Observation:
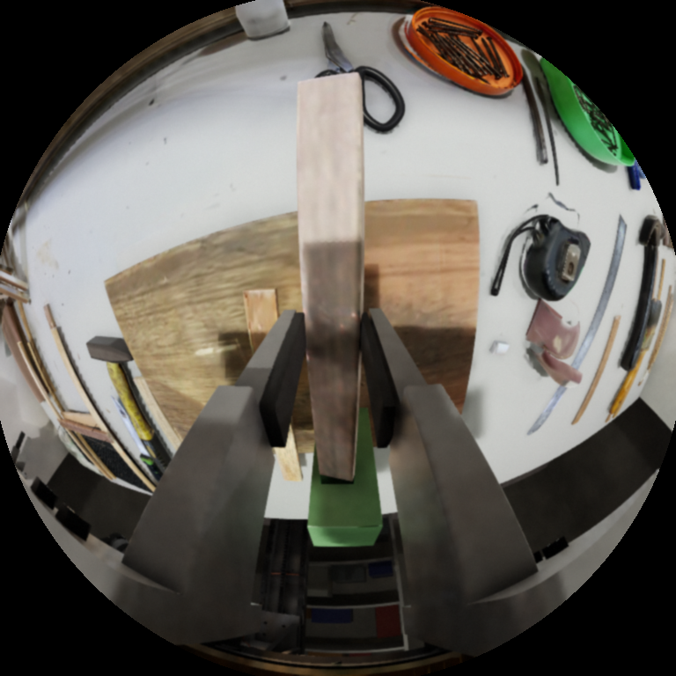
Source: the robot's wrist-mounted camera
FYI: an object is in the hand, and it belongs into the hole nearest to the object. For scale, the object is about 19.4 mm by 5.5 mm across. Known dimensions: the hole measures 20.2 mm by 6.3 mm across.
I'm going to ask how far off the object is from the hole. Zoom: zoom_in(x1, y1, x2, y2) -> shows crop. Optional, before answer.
zoom_in(270, 400, 380, 510)
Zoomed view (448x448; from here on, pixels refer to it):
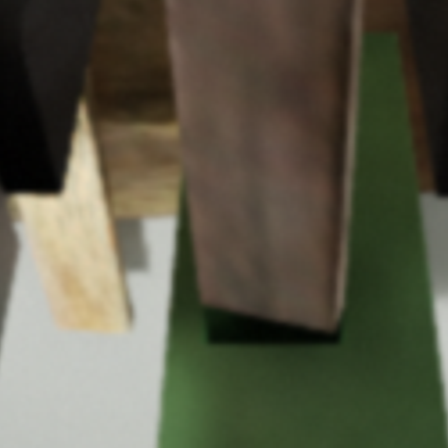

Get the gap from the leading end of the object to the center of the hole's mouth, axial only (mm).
3.5 mm

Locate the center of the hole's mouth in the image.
x=273, y=326

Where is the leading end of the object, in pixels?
x=271, y=304

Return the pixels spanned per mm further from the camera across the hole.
5.8

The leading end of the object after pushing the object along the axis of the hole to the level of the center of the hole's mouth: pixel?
x=271, y=316

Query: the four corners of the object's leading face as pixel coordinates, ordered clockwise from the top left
x=211, y=274, x=343, y=302, x=335, y=334, x=199, y=304

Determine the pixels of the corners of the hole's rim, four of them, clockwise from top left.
x=203, y=307, x=344, y=307, x=346, y=343, x=201, y=343

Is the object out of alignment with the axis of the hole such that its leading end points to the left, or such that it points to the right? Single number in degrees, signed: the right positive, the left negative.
0.7

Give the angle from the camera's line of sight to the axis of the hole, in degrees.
30.1°

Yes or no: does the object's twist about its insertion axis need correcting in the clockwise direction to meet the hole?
No

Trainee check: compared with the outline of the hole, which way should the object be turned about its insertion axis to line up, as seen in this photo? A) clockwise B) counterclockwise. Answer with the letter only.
B

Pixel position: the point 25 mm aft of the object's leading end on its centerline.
x=268, y=202

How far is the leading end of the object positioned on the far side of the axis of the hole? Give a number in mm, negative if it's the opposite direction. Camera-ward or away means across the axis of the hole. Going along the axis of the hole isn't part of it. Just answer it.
1.7

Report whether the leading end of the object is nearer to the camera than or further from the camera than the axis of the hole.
Further

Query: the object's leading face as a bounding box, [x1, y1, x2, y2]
[199, 274, 343, 334]

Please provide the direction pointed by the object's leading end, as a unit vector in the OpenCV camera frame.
[0.01, 0.90, 0.45]

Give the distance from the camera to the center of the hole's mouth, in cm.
14.6 cm

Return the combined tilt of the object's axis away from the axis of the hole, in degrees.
0.9°
